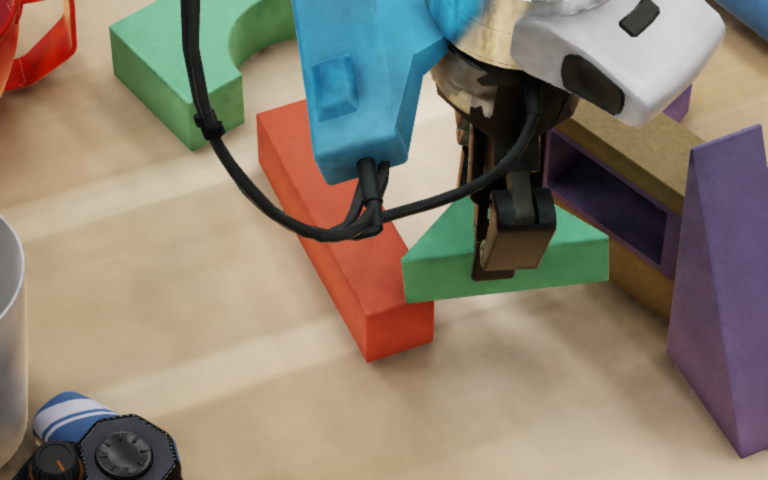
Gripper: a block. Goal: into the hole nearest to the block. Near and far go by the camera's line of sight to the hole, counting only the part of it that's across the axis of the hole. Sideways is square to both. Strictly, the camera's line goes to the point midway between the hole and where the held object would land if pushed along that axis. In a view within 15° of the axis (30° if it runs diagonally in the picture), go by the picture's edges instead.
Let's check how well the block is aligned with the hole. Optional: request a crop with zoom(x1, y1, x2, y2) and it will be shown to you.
zoom(390, 10, 750, 370)
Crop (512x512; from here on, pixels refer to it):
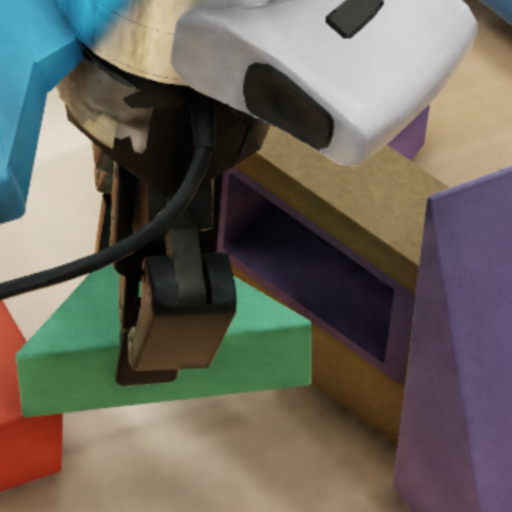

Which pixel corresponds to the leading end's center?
(226, 300)

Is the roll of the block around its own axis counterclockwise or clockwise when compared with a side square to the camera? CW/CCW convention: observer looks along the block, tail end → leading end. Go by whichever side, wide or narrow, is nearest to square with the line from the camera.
counterclockwise

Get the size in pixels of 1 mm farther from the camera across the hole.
1.5

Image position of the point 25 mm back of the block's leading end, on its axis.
(183, 348)

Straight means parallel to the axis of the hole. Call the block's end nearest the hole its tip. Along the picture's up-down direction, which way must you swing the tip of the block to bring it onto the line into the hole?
Downward

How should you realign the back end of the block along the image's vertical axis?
Tilt it up

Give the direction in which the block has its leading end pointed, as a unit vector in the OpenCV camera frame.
[0.62, -0.67, 0.41]

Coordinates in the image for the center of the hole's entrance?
(306, 268)

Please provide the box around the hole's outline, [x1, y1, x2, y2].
[222, 172, 394, 364]

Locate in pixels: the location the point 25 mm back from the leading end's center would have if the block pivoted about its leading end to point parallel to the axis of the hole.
(177, 339)

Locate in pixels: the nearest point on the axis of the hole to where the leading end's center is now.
(237, 322)

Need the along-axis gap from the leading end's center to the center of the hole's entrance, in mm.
35.9

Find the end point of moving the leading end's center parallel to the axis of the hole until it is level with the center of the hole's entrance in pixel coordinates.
(295, 245)

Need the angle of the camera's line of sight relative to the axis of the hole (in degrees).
58

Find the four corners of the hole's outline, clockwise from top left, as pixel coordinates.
(229, 172), (394, 288), (384, 364), (222, 248)

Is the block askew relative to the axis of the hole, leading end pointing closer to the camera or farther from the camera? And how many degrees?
4° closer

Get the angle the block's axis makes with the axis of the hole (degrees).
10
